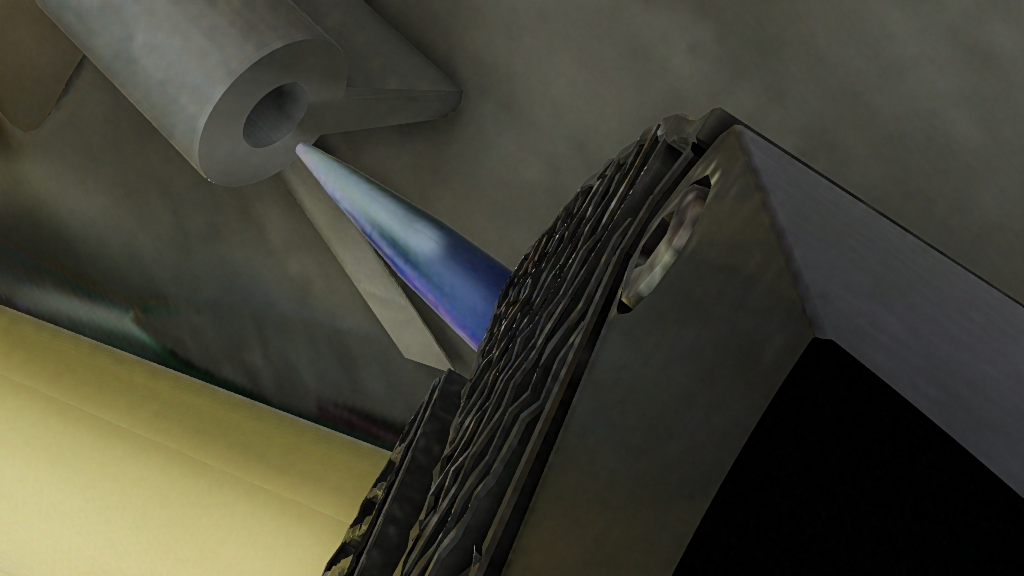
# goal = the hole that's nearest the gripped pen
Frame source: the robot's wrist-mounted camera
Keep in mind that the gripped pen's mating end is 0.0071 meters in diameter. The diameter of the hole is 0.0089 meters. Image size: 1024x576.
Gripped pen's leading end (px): [299, 146]
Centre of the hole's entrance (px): [276, 115]
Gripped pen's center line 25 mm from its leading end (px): [480, 298]
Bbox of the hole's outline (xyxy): [242, 82, 309, 148]
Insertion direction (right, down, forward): [-0.70, -0.67, 0.24]
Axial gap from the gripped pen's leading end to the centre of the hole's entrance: 6.3 mm
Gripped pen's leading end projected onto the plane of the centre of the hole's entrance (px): [260, 107]
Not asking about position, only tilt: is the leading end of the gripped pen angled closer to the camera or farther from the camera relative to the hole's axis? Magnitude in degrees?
Closer, 1°
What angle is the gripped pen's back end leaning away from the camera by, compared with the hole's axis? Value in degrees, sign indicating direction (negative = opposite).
1
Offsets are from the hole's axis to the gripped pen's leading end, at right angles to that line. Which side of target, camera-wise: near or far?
Near.
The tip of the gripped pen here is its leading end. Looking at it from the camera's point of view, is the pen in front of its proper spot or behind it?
front
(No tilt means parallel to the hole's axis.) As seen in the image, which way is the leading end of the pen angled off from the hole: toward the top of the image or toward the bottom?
bottom
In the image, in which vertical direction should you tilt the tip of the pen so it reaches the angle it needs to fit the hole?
Up
